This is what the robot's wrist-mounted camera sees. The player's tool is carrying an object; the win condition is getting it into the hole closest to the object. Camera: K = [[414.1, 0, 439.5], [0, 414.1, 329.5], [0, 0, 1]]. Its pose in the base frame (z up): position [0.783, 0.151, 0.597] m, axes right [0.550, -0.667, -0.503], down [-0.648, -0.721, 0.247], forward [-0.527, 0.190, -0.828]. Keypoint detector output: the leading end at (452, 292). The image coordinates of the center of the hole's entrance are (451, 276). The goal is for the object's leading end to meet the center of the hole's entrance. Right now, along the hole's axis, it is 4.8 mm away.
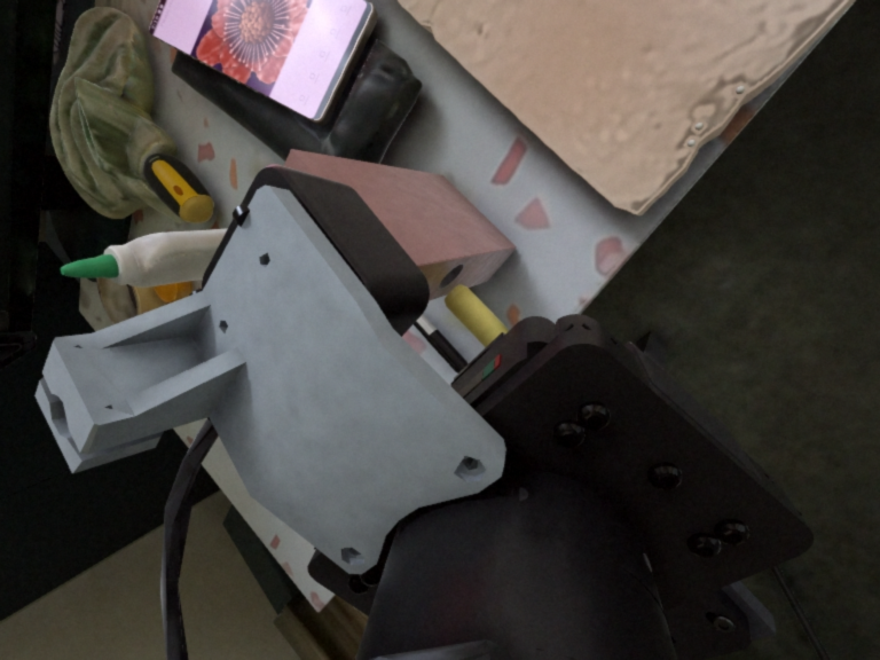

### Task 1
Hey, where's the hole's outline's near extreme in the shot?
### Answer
(448, 273)

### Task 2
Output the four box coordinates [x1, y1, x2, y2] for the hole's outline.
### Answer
[439, 264, 463, 288]

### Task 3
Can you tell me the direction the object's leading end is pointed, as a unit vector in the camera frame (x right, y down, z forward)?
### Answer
[-0.68, -0.72, 0.11]

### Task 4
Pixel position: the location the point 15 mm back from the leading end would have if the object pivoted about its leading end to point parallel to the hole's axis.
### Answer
(475, 316)

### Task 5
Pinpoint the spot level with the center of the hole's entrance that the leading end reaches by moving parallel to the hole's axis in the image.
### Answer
(445, 284)

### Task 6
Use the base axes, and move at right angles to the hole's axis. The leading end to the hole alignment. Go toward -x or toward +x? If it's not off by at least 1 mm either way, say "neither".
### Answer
+x

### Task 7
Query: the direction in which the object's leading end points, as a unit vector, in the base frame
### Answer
[0.03, 1.00, 0.07]

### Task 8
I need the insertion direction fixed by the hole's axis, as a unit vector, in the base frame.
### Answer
[0.00, 1.00, 0.00]

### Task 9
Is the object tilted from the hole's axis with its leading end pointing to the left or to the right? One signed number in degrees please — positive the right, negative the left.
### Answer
0

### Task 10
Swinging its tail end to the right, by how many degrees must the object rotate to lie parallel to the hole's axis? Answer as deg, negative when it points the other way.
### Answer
0
